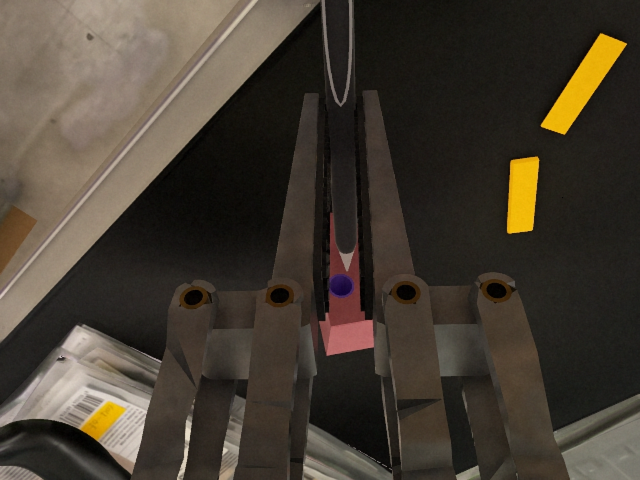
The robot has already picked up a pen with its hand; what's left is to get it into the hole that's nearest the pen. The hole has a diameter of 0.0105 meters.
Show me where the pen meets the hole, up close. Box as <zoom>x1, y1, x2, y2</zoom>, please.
<zoom>280, 200, 390, 310</zoom>
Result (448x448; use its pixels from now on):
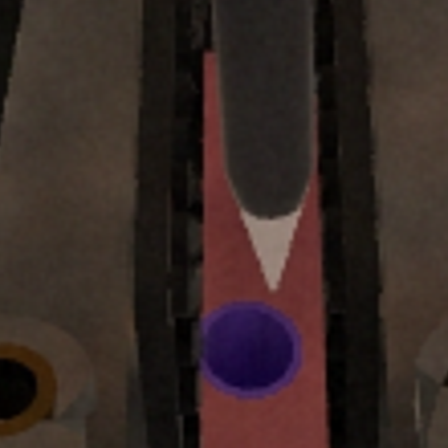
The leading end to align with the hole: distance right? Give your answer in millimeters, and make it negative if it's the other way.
-2
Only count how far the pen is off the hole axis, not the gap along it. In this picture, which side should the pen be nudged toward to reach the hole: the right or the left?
It should be nudged toward the left.
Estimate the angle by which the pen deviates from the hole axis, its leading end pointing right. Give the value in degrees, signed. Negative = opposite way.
+8
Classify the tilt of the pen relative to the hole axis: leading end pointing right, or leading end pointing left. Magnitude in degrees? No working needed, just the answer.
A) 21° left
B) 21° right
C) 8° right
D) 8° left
C
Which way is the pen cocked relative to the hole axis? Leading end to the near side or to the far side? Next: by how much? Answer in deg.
9° to the near side
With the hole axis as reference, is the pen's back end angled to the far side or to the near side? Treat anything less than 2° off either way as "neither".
Far side
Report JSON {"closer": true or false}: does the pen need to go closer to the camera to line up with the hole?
{"closer": false}
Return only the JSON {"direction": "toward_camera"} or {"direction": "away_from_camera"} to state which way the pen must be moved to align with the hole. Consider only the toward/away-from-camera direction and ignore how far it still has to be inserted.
{"direction": "away_from_camera"}
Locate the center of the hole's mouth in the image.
[248, 348]
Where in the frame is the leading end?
[273, 288]
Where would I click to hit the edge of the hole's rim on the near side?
[241, 389]
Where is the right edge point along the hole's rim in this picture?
[294, 356]
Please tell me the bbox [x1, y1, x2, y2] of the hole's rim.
[202, 308, 293, 390]
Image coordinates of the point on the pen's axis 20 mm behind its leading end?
[268, 159]
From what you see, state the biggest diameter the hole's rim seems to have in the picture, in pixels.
92
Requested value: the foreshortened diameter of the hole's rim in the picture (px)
80
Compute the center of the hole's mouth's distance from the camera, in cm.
24.8 cm
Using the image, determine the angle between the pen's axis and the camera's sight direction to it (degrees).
39
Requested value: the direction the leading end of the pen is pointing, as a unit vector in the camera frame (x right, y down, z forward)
[0.06, 0.68, 0.73]
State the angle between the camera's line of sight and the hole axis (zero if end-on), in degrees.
28
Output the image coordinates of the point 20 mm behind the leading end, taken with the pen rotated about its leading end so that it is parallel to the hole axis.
[291, 187]
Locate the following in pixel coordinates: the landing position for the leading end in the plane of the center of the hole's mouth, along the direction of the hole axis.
[260, 364]
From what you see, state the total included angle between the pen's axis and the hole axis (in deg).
12
